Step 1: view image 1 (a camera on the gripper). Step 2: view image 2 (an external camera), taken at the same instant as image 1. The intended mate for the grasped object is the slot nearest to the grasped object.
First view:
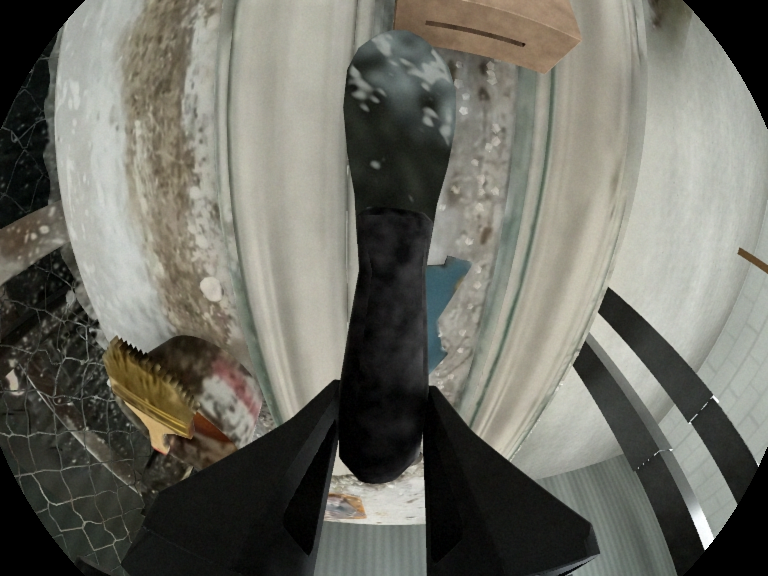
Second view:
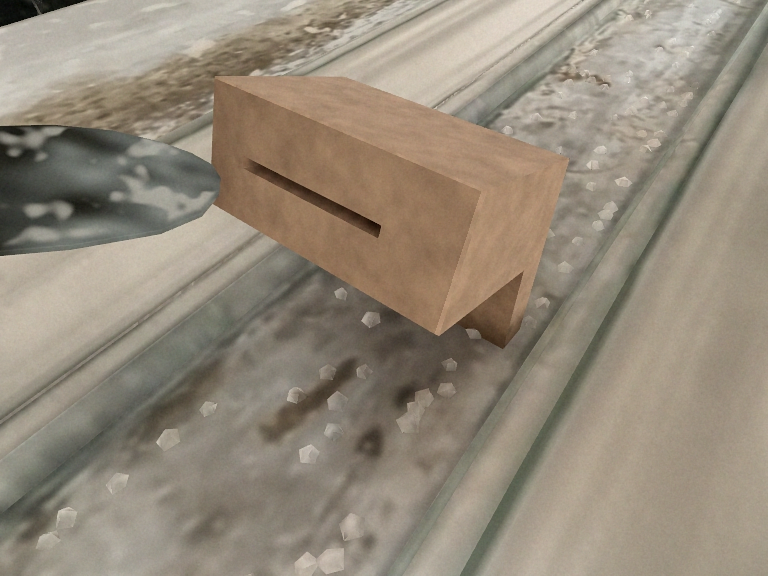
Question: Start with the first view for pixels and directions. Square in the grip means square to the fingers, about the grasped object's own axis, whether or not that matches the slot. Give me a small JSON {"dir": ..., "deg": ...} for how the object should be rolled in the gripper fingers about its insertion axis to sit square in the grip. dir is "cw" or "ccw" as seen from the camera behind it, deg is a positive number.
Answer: {"dir": "ccw", "deg": 15}

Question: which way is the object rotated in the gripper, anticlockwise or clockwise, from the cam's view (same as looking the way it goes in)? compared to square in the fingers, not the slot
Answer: clockwise

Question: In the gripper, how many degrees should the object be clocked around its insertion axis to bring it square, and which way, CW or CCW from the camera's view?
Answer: 15° CCW

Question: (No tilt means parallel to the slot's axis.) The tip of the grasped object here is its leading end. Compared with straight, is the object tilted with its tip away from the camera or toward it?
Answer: It's tilted with its tip away from the camera.

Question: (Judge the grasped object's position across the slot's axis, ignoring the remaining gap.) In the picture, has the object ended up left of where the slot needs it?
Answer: Yes

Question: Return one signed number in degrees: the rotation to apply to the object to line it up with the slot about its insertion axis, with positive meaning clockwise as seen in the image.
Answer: -11

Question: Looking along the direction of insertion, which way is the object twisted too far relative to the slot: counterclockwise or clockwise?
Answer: clockwise
